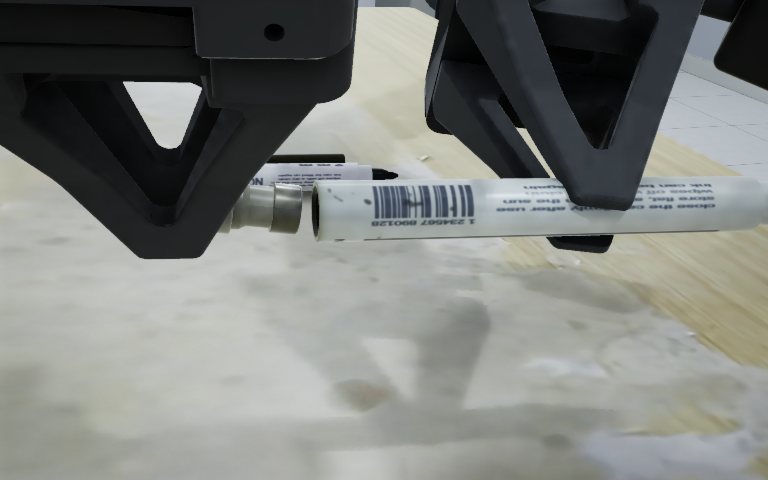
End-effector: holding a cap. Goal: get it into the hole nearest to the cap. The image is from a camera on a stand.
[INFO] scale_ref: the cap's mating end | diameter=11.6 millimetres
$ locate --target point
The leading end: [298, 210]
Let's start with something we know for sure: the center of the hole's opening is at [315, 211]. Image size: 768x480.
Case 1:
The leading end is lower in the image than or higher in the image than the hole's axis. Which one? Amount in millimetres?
0 mm
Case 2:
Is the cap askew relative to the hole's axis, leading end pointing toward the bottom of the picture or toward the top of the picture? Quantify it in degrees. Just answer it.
down, 7°
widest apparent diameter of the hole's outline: 51 px
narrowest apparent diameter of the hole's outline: 7 px
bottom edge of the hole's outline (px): [315, 237]
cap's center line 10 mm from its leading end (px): [255, 206]
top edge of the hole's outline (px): [314, 185]
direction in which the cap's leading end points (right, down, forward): [0.97, 0.09, 0.24]
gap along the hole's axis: 4 mm
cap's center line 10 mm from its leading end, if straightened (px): [255, 211]
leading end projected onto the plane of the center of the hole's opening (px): [315, 210]
